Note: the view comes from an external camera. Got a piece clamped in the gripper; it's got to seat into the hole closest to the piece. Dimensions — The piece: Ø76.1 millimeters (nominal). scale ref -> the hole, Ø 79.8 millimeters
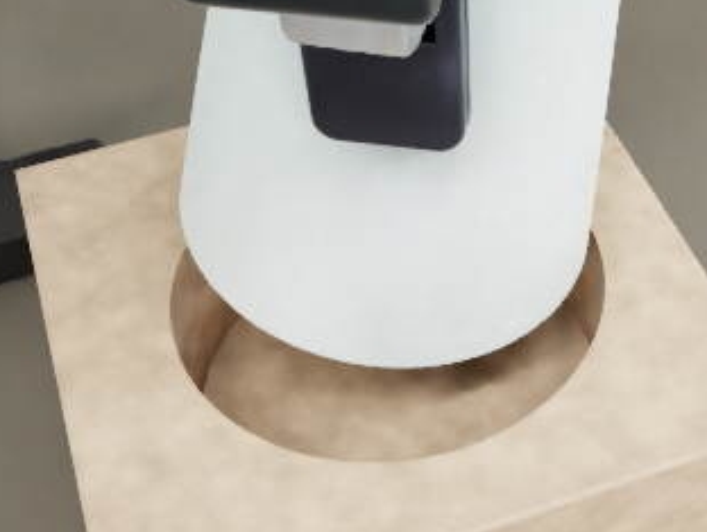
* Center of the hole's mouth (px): (388, 280)
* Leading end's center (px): (388, 203)
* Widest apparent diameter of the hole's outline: 435 px
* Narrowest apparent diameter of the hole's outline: 326 px
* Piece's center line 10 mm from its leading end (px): (393, 166)
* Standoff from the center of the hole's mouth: 7.1 mm

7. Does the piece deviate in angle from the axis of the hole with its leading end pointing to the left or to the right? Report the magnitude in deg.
Left, 9.8°

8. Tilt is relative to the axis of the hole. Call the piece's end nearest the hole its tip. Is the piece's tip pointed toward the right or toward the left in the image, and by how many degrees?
Toward the left, 9.8°

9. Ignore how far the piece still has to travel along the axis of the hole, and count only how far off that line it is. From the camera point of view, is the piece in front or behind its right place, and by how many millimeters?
Behind, 12.8 mm

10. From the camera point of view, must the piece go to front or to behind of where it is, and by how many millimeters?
To front, 12.8 mm

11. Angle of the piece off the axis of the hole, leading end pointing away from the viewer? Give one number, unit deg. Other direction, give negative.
2.6

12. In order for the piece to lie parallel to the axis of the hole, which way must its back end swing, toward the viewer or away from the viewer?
Away
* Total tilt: 10.1°
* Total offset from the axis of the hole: 12.9 mm
